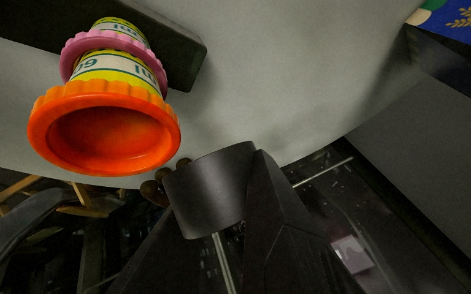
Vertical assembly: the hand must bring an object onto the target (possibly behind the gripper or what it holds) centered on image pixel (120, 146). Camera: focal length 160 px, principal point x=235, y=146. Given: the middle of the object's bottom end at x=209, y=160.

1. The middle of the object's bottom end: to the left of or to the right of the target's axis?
right
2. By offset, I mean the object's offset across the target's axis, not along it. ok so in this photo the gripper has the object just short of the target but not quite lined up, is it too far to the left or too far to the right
too far to the right
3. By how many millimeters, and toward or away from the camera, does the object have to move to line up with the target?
5.2 mm toward the camera.
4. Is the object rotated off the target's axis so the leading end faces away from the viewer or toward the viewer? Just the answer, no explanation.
toward
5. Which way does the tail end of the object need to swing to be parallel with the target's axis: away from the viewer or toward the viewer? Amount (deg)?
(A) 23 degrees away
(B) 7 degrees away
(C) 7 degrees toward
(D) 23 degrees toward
D
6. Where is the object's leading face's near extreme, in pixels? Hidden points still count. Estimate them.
x=226, y=145
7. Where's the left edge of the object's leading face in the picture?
x=159, y=180
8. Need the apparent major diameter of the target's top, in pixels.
155 px
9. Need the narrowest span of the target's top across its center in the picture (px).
82 px
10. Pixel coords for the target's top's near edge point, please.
x=93, y=94
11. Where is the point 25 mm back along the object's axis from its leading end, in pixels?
x=230, y=209
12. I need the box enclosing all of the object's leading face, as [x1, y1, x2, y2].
[161, 139, 252, 180]
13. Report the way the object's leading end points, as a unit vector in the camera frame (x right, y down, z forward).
[-0.41, -0.90, 0.13]
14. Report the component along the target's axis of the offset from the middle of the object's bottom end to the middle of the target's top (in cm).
1.24 cm
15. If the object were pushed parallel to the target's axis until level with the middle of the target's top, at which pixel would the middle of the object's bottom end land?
x=203, y=142
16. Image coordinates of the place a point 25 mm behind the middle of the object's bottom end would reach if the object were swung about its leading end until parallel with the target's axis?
x=226, y=210
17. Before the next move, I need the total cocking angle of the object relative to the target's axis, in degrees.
25 degrees
